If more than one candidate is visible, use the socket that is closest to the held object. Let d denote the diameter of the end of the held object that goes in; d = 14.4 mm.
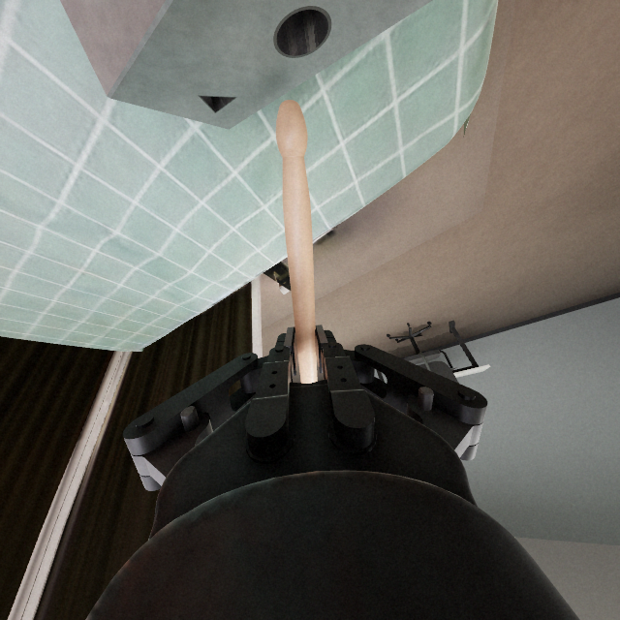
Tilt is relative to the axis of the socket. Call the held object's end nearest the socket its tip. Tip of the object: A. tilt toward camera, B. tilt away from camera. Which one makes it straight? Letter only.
B

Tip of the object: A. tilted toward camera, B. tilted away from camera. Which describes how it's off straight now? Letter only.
A

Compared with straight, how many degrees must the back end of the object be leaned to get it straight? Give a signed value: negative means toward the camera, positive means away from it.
-5°

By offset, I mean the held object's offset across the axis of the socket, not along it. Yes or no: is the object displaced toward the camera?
No

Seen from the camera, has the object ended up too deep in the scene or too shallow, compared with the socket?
Too deep

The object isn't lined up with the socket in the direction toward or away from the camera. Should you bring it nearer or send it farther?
Nearer

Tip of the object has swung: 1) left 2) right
2

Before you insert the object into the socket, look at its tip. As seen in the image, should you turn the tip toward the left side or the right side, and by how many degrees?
The left side, 8 degrees

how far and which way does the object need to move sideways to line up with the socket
8 mm right
